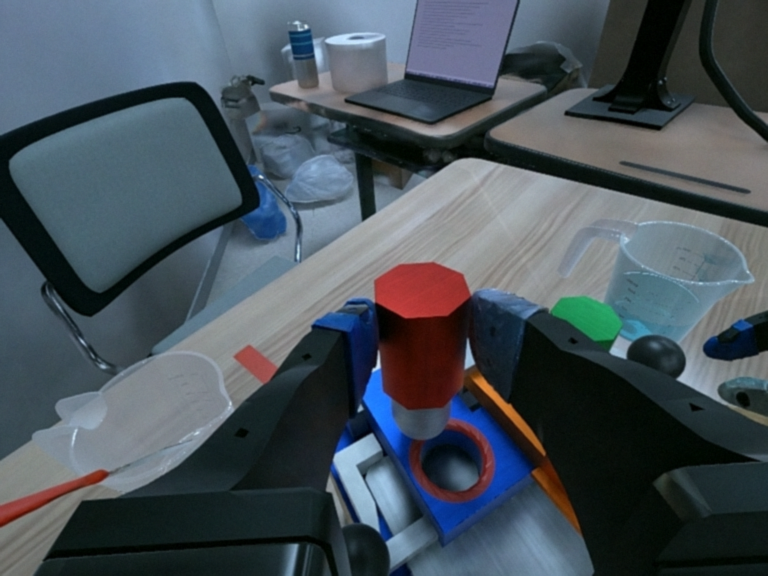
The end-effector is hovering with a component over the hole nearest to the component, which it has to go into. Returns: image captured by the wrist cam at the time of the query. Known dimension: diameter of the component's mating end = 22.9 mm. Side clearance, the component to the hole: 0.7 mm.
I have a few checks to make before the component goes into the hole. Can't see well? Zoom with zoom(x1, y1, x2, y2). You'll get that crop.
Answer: zoom(310, 206, 680, 576)
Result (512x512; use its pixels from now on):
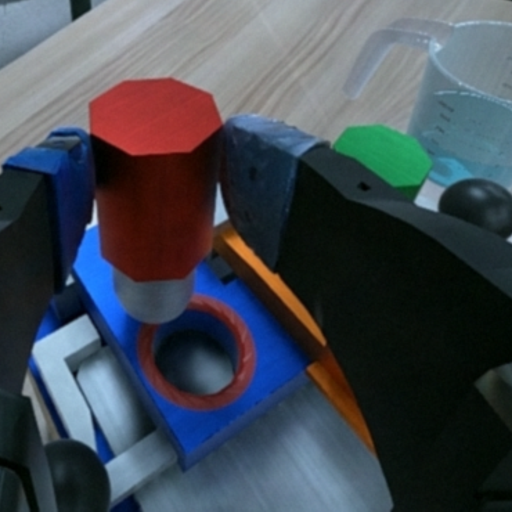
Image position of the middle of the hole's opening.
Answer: [195, 347]
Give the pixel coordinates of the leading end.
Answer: [153, 292]
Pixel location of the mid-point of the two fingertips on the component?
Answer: [150, 126]
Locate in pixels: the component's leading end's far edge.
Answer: [156, 262]
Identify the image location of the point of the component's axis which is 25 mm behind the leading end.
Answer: [153, 232]
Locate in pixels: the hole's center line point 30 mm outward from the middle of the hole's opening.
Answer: [201, 291]
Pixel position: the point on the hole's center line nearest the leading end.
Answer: [197, 330]
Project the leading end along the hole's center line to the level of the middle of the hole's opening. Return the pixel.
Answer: [153, 309]
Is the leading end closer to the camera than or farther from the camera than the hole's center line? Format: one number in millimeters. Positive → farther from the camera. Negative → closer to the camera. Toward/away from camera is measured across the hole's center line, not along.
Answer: 10
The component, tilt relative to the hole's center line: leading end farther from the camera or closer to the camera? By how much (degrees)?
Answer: 6° closer
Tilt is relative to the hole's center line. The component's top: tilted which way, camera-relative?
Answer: Away from the camera.
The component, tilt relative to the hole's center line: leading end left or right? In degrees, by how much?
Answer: 0°
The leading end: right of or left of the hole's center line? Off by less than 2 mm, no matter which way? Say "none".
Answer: Left
